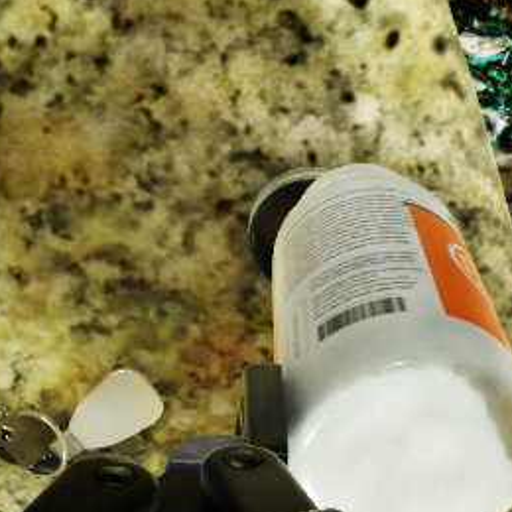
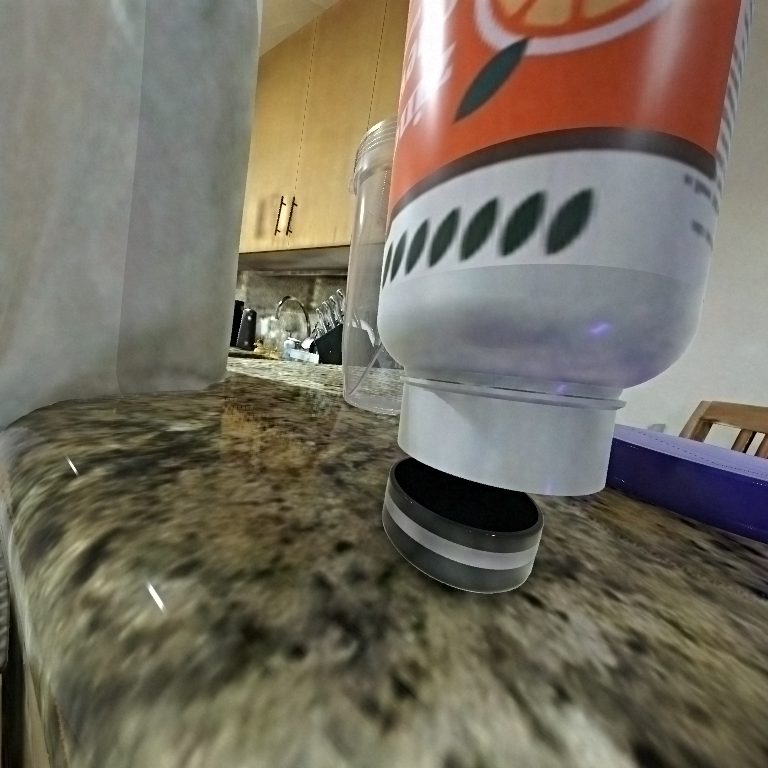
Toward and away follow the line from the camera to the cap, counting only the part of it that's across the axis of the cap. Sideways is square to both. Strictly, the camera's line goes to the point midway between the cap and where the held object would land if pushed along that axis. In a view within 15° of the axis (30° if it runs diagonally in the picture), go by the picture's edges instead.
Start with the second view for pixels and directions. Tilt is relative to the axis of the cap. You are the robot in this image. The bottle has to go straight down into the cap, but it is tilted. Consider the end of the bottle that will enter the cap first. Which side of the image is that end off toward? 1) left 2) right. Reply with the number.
2
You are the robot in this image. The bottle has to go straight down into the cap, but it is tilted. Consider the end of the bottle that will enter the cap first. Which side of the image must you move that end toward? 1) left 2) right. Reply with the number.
1
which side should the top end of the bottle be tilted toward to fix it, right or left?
right
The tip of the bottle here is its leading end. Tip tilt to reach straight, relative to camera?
2° away from the camera.
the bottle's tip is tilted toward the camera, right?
yes
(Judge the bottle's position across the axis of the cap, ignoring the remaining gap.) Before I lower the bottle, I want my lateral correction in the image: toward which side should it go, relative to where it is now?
The left.
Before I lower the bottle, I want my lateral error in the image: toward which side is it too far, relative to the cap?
The right.
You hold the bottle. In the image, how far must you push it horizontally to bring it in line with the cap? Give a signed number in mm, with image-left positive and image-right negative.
+4 mm
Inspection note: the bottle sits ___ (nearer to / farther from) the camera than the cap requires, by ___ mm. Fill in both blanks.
Nearer to, 17 mm
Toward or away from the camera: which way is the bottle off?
Toward the camera
